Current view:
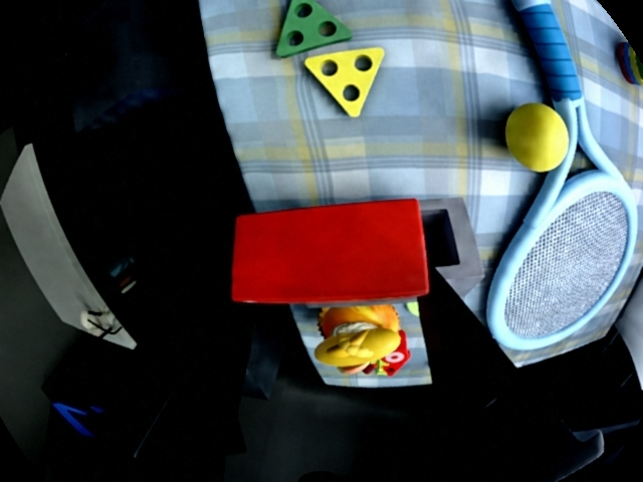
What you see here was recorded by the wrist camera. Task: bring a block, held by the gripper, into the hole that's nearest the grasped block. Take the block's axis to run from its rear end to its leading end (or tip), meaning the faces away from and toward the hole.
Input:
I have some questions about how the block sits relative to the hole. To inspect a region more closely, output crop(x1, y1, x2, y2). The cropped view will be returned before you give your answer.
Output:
crop(190, 90, 540, 440)
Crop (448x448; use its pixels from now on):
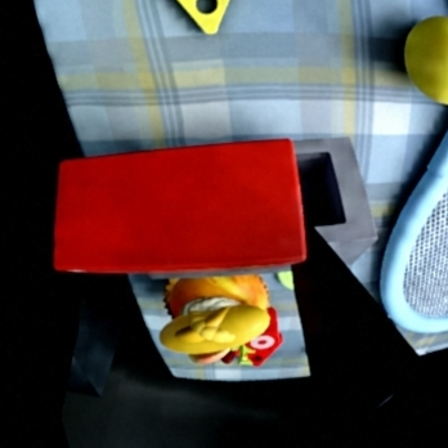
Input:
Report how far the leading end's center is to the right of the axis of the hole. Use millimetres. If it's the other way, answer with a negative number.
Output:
-27.6
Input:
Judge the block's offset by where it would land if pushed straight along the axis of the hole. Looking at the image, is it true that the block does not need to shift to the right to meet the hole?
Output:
No
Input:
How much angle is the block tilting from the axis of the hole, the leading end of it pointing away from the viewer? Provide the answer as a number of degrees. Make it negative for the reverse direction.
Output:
13.6
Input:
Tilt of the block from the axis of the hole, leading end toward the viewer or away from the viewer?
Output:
away
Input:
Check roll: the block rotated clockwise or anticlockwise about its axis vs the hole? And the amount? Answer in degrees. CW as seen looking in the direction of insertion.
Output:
anticlockwise, 0.2°
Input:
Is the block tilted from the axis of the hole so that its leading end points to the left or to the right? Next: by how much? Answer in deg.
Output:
left, 0.8°
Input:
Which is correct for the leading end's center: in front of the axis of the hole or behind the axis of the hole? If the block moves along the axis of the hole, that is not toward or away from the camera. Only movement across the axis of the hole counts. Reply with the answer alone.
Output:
in front
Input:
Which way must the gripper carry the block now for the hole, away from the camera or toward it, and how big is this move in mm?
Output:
Away from the camera, 20.9 mm.
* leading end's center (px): (187, 226)
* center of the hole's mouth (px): (262, 191)
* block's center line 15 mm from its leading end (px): (179, 217)
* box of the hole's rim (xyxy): [183, 151, 347, 236]
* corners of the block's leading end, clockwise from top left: (100, 189), (278, 174), (286, 266), (98, 273)
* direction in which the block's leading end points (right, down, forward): [0.20, 0.26, 0.95]
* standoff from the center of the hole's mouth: 23.8 mm
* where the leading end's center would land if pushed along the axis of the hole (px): (198, 250)
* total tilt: 13.6°
